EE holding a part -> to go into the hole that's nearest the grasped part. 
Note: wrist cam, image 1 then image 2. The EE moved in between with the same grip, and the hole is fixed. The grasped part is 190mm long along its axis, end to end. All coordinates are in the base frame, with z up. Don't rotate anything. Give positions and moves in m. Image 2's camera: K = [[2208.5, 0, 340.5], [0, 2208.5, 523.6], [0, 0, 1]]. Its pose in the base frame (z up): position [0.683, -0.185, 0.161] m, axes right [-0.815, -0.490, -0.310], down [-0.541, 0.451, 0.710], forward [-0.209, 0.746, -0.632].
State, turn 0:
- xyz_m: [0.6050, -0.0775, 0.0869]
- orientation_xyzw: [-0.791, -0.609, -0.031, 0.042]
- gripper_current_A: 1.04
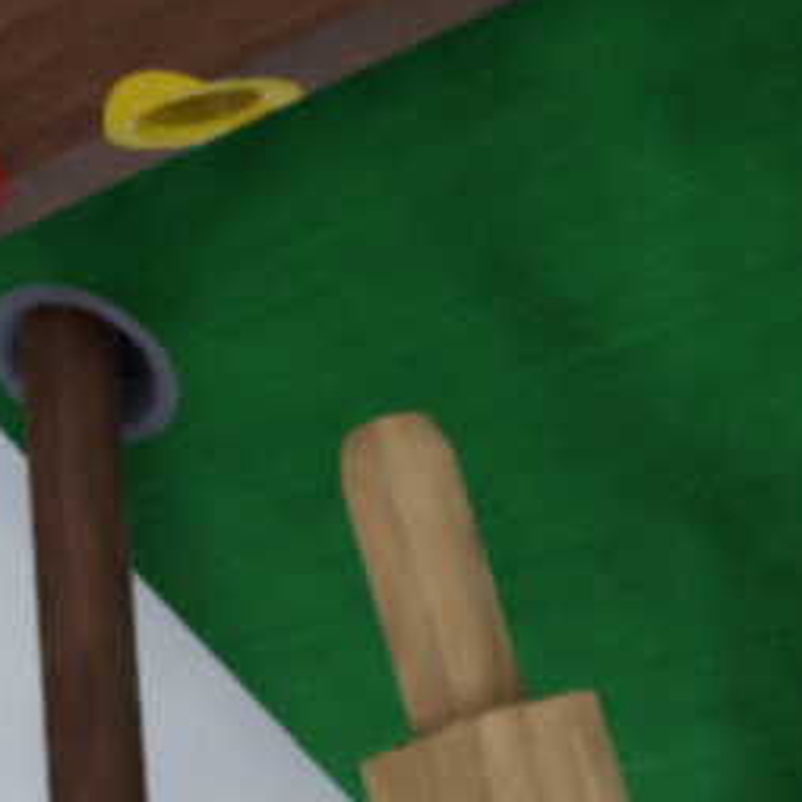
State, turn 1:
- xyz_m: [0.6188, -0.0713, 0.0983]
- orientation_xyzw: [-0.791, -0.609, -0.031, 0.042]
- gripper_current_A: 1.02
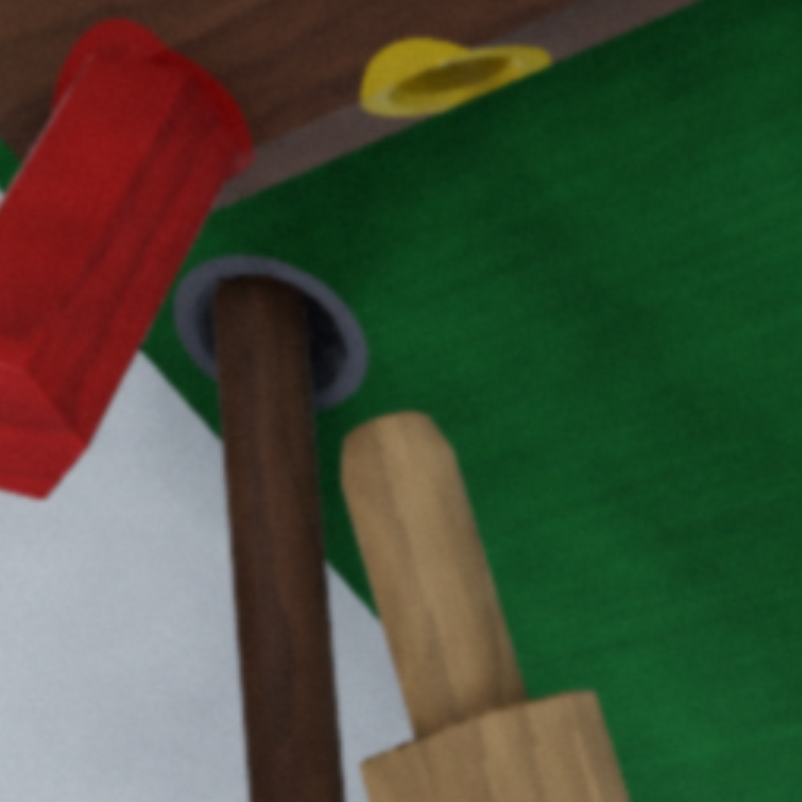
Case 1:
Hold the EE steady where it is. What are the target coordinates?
[0.6188, -0.0713, 0.0983]
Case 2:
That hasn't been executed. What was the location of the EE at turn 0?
[0.6050, -0.0775, 0.0869]
